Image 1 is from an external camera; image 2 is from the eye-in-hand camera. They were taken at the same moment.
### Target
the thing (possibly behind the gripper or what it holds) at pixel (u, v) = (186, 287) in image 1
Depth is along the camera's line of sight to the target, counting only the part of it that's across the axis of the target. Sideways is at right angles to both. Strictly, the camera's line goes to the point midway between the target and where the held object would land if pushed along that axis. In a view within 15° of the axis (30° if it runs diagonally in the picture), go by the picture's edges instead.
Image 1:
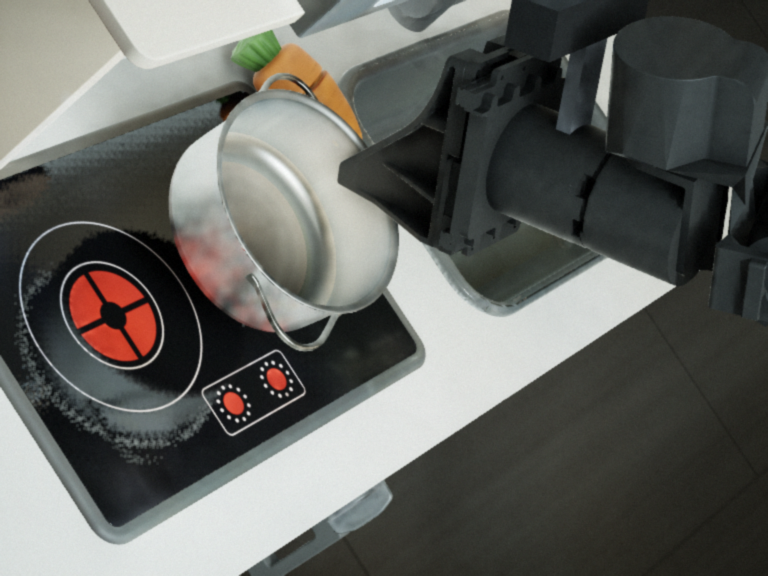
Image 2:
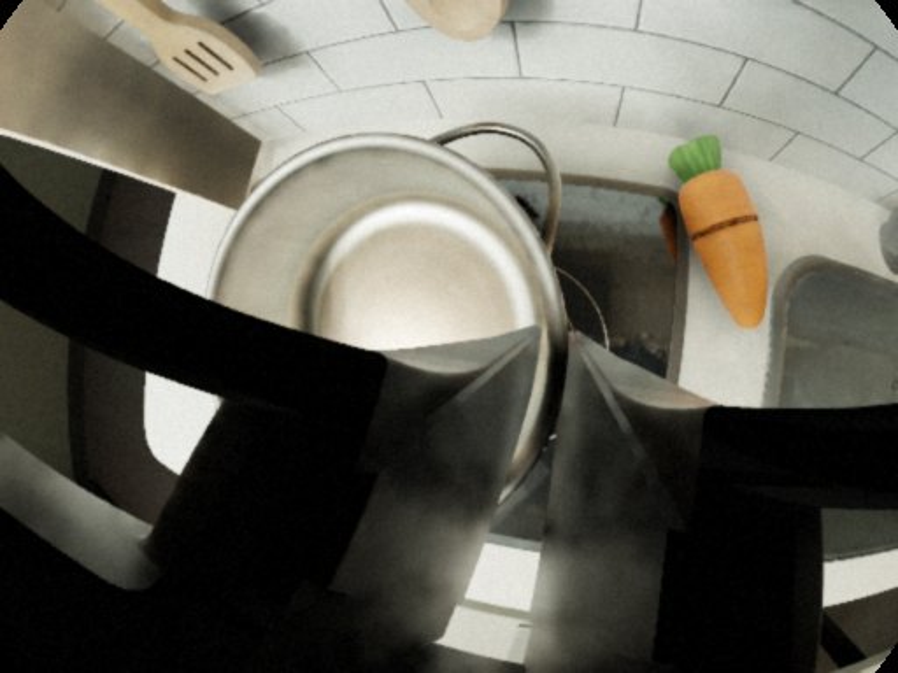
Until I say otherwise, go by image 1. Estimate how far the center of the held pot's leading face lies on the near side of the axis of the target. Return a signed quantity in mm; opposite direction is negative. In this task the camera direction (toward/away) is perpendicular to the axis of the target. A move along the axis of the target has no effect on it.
-18.1
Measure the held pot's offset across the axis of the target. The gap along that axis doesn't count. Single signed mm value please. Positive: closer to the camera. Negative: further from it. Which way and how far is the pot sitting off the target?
-18.1
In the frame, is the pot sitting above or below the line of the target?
Above
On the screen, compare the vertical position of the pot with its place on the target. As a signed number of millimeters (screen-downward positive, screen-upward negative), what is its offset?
-0.8 mm
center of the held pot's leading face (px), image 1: [245, 236]
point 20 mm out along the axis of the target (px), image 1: [208, 269]
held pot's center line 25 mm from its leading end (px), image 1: [276, 219]
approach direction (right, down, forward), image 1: [-0.62, 0.47, 0.64]
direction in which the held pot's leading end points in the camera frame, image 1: [-0.68, 0.34, 0.65]
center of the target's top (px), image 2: [401, 341]
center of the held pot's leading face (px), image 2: [407, 333]
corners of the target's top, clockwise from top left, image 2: [255, 187], [677, 199], [623, 553], [218, 441]
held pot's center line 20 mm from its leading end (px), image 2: [385, 338]
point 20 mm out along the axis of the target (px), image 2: [385, 339]
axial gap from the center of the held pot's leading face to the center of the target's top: 38.3 mm
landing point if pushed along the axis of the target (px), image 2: [435, 338]
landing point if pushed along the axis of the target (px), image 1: [204, 271]
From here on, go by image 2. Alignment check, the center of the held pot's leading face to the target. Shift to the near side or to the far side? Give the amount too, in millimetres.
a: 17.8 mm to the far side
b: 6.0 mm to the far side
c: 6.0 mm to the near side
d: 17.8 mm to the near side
a
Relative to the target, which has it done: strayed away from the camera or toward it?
toward
